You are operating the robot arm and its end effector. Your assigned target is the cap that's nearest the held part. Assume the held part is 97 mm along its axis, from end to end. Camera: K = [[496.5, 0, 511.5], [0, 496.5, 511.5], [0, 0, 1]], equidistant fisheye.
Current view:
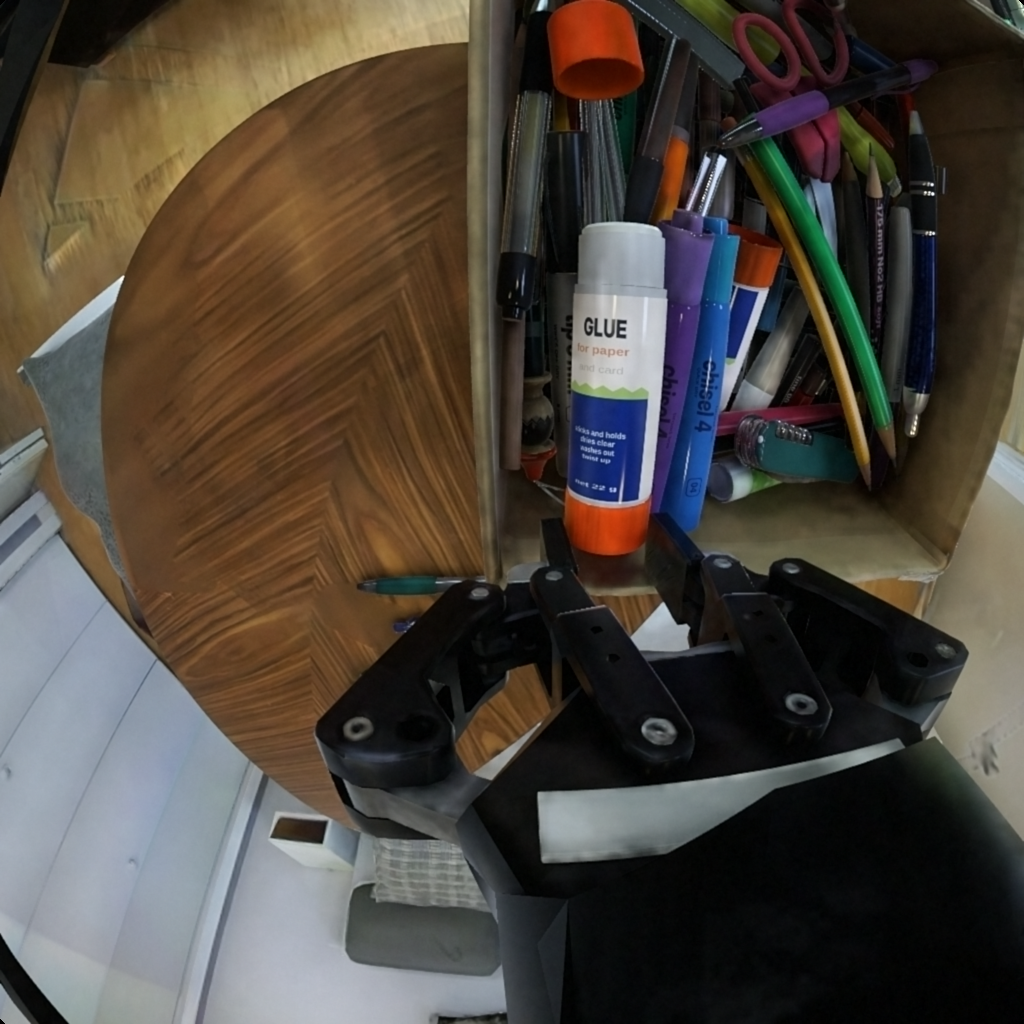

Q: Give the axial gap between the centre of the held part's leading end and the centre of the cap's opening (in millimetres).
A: 52

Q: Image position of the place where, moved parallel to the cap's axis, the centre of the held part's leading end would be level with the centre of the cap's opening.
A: (599, 79)

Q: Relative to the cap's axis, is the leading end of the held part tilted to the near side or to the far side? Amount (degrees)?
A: 7° to the near side

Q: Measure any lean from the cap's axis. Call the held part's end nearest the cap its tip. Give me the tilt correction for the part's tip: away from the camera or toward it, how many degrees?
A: Away from the camera, 7°

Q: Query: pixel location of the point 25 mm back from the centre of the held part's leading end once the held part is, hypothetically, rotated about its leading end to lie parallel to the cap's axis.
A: (630, 312)

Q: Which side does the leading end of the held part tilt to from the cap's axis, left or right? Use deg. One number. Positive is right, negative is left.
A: 6

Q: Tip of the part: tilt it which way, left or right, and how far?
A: 6° to the left

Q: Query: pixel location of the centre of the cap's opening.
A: (599, 80)

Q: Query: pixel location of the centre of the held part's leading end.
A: (621, 227)

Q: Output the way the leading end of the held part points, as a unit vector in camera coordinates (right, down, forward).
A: [-0.01, -0.92, -0.40]

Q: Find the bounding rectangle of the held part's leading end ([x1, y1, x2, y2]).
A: [582, 221, 661, 233]

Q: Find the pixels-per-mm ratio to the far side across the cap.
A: 1.7
